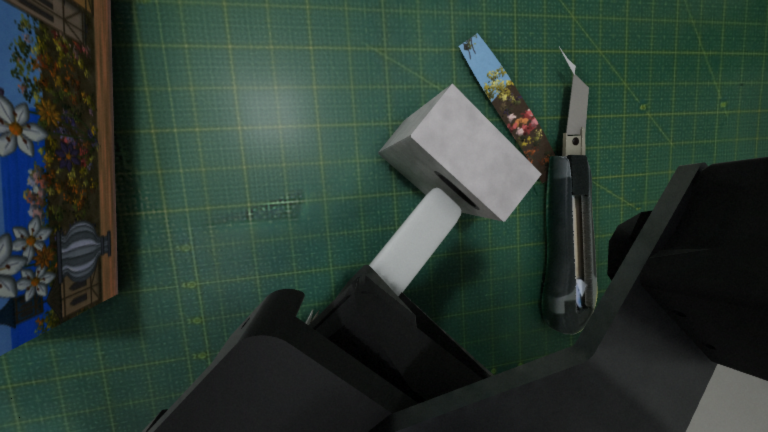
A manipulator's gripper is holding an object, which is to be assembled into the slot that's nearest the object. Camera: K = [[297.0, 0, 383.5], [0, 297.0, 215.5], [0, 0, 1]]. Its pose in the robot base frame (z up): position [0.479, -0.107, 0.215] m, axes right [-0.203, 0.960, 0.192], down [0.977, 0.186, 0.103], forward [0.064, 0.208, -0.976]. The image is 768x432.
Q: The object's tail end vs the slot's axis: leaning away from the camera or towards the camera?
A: Towards
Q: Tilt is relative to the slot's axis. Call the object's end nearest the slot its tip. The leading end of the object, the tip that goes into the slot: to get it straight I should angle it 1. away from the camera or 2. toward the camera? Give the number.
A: 2
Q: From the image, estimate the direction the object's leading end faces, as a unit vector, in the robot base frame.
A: [-0.87, 0.49, -0.07]
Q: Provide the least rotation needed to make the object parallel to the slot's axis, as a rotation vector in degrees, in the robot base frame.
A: [2, 4, 2]
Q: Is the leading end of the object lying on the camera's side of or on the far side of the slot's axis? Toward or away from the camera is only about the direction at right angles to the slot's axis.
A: Far side
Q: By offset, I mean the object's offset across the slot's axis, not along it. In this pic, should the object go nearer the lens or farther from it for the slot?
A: Nearer
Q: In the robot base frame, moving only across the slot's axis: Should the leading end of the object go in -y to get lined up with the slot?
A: Yes
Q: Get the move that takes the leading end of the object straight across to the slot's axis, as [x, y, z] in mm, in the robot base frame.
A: [-1.0, -1.9, 7.3]
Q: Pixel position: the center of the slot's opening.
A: (457, 190)
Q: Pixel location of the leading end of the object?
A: (450, 197)
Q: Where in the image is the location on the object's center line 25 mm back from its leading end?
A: (422, 232)
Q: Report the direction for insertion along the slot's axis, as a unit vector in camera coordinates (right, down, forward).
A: [0.62, -0.78, 0.04]
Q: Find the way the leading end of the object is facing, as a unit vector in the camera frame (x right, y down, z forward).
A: [0.63, -0.77, 0.12]
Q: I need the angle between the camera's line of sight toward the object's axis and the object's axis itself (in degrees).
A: 73
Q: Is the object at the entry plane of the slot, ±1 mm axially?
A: No
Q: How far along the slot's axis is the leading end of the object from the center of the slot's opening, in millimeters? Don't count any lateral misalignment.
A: 3.5 mm
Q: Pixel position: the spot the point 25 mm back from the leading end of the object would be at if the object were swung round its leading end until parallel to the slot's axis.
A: (422, 233)
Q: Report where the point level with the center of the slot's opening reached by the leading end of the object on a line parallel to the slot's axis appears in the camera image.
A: (454, 192)
